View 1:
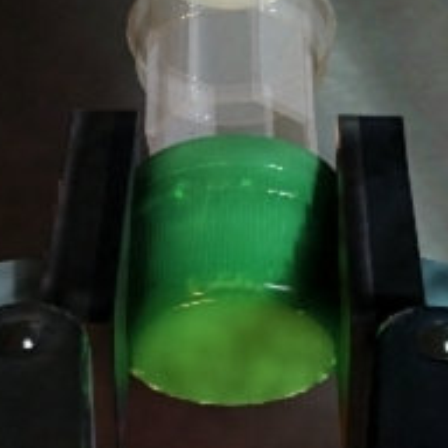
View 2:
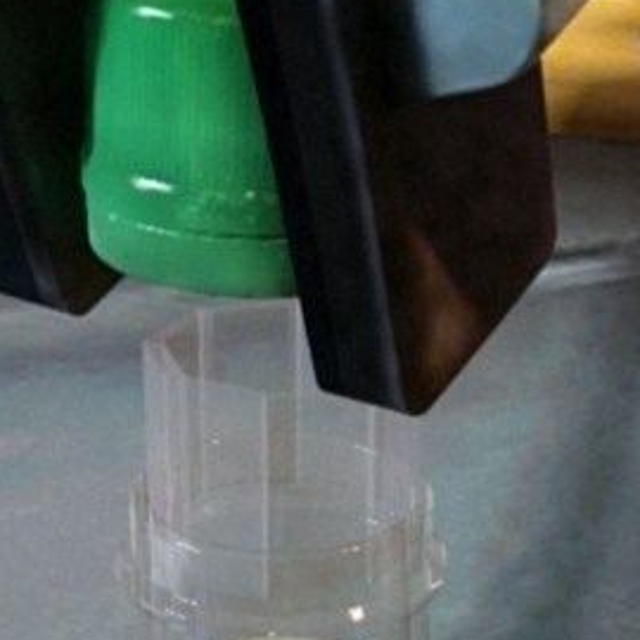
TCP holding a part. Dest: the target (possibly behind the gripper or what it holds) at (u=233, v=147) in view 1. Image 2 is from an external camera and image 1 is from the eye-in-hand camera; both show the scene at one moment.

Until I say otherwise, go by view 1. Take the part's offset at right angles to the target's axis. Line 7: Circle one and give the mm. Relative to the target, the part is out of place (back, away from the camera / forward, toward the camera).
Forward, toward the camera, 2.0 mm
